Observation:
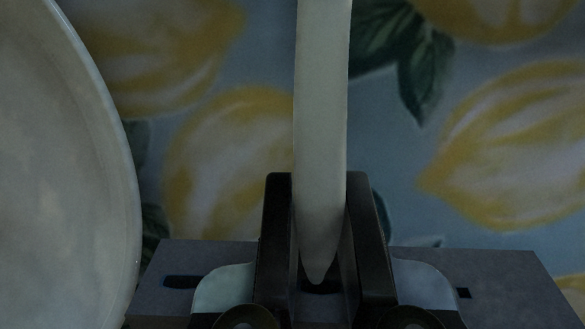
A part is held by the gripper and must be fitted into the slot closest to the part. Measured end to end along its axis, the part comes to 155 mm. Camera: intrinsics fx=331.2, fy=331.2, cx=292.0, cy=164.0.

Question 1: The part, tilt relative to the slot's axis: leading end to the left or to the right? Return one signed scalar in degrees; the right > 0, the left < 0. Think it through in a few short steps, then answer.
Leading end at [315, 280]
50 mm back along its center line: [323, 124]
If it were straight, that would be at [323, 127]
The difference has a component of 0.9 px to the left
At about 5.0 px/mm, that's 0.9 / 5.0 = 0.2 mm
Its rear end leans asin(0.2 / 50) = 0° that way
=> 0

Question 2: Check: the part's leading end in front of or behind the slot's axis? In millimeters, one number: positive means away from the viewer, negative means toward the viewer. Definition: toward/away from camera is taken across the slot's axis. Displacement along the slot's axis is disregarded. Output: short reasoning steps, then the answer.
Leading end at [315, 280], slot at [320, 287]
Gap along the axis ≈ 0.8 mm
Pushed straight in, it lands at [315, 282]
Its miss has a component of 4.7 px away from the viewer
Scale that way ≈ 3.06 px/mm
Offset = 4.7 / 3.06 = 1.5 mm
=> 1.5

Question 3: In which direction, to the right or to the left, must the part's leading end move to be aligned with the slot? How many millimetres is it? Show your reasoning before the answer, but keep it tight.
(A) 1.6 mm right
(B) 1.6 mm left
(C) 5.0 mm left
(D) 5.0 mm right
Leading end at [315, 280], slot at [320, 287]
Gap along the axis ≈ 0.8 mm
Pushed straight in, it lands at [315, 282]
Its miss has a component of 5.7 px to the left
Scale that way ≈ 3.52 px/mm
Offset = 5.7 / 3.52 = 1.6 mm
=> A

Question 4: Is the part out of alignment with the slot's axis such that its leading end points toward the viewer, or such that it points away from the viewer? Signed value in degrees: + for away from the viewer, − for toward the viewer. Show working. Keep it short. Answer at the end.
Leading end at [315, 280]
50 mm back along its center line: [323, 124]
If it were straight, that would be at [323, 127]
The difference has a component of 3.4 px away from the viewer
At about 2.43 px/mm, that's 3.4 / 2.43 = 1.4 mm
Its rear end leans asin(1.4 / 50) = 2° that way, so its leading end points toward the viewer
=> -2

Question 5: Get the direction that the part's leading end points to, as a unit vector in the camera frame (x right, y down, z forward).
[0.01, 0.83, 0.56]
